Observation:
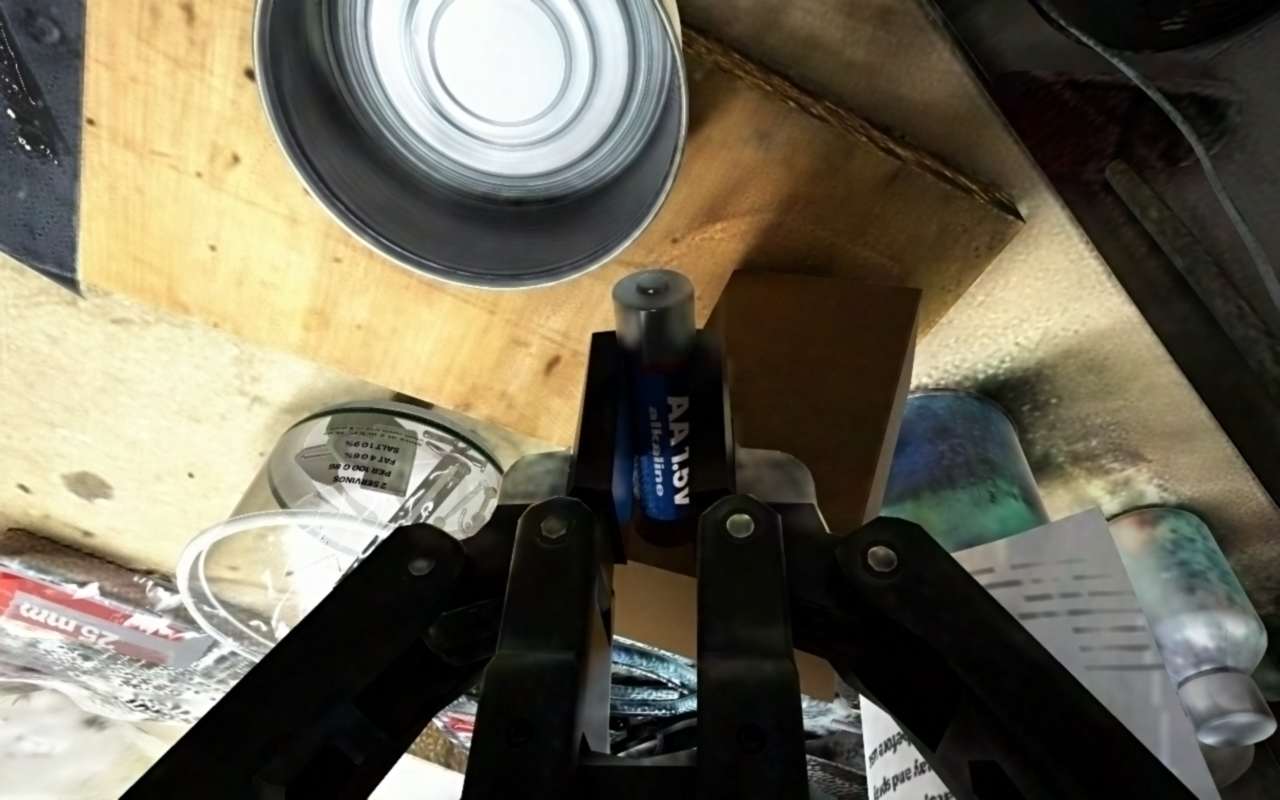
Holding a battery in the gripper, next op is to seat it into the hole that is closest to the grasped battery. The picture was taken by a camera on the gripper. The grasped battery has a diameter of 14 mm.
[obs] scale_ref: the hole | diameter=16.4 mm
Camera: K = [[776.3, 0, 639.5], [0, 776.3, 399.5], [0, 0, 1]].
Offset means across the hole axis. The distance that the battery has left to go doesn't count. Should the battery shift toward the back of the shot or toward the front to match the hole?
Toward the front
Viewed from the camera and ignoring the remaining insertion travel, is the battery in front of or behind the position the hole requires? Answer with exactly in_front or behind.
behind
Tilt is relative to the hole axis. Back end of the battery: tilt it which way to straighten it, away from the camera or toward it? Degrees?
Toward the camera, 7°
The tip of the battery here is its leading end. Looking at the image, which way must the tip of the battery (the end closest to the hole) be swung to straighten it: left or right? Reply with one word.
right
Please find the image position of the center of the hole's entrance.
(671, 514)
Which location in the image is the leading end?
(668, 497)
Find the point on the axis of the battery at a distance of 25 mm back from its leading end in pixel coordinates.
(661, 400)
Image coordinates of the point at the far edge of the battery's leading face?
(663, 474)
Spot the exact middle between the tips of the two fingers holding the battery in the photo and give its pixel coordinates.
(661, 365)
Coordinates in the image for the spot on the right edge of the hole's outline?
(710, 506)
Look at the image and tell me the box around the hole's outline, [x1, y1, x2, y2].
[632, 483, 710, 547]
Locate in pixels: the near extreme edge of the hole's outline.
(677, 546)
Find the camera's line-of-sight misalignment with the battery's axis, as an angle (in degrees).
46
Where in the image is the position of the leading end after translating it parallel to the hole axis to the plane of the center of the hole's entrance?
(670, 507)
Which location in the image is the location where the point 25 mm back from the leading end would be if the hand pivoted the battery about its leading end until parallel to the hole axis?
(652, 412)
